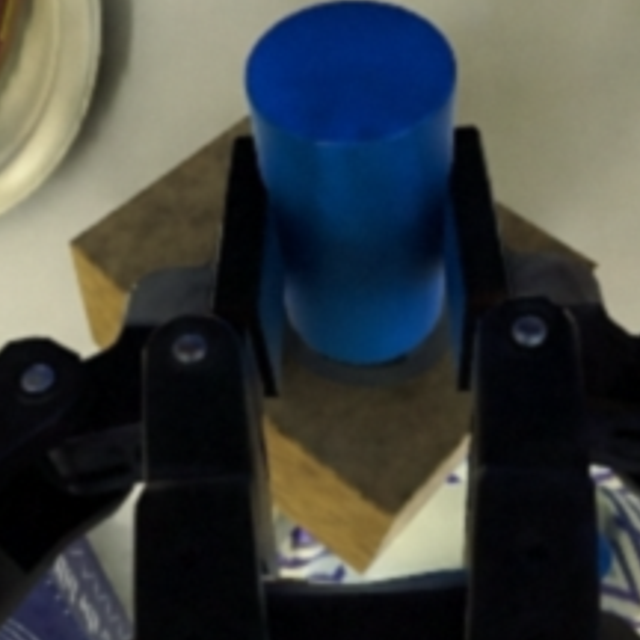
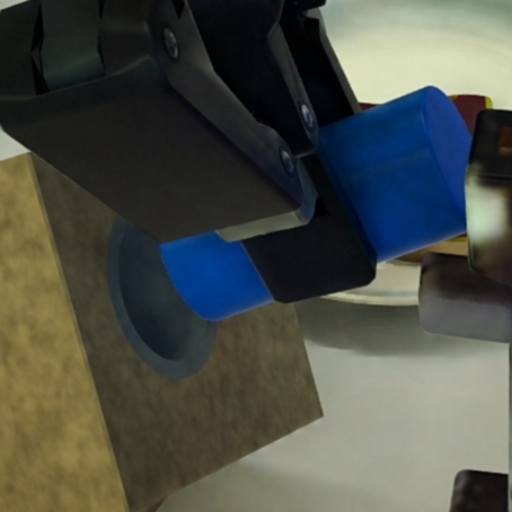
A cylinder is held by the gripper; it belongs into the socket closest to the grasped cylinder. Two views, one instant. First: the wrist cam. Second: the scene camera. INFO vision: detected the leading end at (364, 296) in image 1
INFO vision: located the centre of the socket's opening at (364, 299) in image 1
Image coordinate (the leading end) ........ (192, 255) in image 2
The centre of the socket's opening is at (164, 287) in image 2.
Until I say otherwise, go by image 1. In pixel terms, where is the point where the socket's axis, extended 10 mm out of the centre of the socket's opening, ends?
(370, 273)

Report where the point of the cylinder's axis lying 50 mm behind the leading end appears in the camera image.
(351, 114)

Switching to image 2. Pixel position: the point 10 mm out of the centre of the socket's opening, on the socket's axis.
(203, 277)

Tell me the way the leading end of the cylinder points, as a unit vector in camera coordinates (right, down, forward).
[-0.87, 0.31, 0.39]

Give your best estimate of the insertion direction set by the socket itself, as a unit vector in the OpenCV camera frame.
[-0.84, 0.20, 0.50]

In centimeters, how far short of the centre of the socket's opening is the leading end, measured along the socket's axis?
1.0 cm

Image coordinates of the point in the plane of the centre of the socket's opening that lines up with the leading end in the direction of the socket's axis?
(151, 265)

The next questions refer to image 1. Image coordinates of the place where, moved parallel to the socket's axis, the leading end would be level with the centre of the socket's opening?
(357, 323)

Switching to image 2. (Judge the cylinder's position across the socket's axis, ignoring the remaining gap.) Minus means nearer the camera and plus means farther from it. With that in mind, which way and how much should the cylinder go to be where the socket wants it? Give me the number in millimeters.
+3 mm

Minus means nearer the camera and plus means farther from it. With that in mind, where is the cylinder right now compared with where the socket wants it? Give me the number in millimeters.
-3 mm

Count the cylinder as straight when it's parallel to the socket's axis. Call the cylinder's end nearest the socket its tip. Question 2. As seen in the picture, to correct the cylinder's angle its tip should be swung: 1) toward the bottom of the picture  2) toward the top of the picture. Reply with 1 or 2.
2

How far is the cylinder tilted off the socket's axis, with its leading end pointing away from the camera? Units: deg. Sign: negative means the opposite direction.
-7

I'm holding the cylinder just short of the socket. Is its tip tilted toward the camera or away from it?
Toward the camera.

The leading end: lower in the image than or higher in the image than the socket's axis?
higher

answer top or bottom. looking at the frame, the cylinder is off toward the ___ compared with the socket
top

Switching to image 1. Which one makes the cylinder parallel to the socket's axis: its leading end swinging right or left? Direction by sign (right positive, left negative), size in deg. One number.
-9
